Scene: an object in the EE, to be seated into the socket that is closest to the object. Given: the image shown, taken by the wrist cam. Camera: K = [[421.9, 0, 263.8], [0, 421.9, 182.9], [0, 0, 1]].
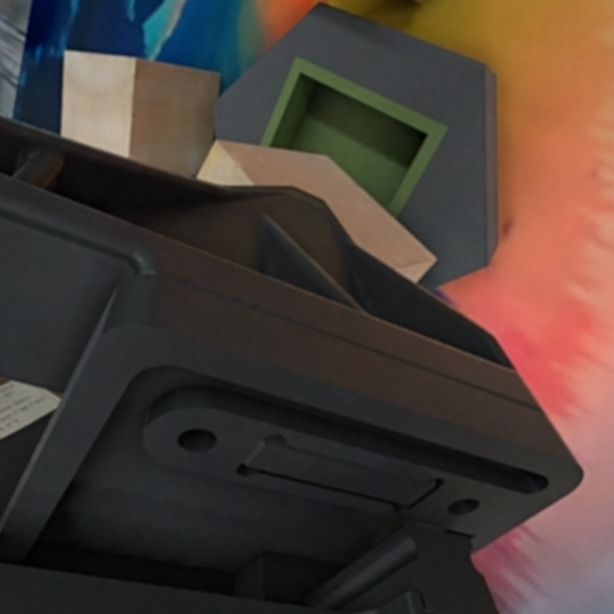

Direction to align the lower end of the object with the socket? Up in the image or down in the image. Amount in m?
Up, 0.035 m

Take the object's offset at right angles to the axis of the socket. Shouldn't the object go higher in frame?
Yes

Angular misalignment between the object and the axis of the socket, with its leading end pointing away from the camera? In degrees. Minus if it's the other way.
-6

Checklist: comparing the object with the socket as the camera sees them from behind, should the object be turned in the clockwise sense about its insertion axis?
No

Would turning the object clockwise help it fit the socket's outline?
No.
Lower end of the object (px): (332, 260)
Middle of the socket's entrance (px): (325, 170)
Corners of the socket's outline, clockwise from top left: (300, 71), (428, 134), (352, 271), (247, 197)
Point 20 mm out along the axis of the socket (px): (301, 174)
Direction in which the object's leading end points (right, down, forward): [0.69, 0.04, 0.72]
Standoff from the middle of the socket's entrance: 0.008 m
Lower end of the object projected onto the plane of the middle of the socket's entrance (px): (340, 255)
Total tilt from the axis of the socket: 12°
